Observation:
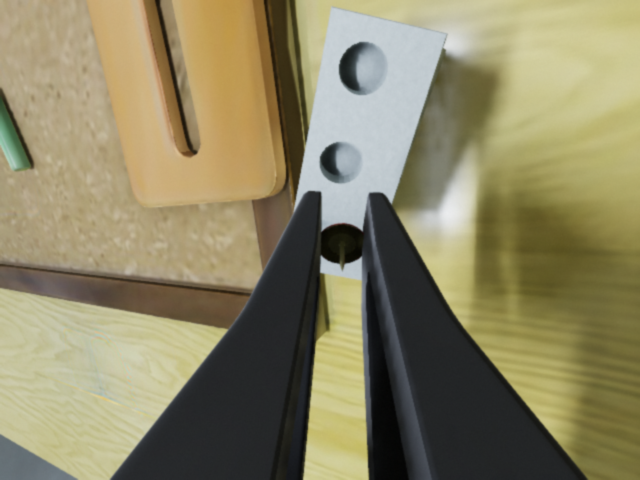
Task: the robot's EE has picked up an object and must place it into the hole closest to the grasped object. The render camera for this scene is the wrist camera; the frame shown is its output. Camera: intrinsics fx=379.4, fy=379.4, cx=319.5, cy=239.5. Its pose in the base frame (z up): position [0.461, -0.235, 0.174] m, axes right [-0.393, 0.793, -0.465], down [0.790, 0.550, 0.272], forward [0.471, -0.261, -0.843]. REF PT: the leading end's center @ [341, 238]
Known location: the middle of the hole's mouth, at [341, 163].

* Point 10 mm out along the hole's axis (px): [341, 175]
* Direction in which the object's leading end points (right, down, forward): [0.04, -0.61, 0.79]
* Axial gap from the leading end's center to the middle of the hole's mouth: 0.0335 m
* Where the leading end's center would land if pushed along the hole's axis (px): [339, 182]
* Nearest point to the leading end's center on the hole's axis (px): [343, 214]
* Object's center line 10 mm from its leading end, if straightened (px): [342, 263]

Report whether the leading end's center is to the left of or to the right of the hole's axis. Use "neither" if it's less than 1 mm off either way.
neither

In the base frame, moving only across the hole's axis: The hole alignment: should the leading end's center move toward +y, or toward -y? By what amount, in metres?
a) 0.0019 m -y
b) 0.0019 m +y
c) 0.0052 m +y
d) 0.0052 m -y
a

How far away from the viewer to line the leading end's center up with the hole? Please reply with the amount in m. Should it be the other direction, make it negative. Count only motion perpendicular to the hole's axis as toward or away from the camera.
-0.0058

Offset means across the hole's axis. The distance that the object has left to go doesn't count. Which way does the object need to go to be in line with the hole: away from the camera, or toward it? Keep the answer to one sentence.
It needs to go toward the camera.

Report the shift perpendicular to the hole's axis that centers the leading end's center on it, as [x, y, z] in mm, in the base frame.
[-5.4, -1.9, 1.0]

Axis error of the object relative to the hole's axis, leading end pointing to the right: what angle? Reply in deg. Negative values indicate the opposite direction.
1

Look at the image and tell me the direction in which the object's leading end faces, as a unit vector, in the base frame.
[-0.12, -0.51, -0.85]

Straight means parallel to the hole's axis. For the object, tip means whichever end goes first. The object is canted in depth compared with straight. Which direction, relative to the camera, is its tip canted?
Toward the camera

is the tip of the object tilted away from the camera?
no
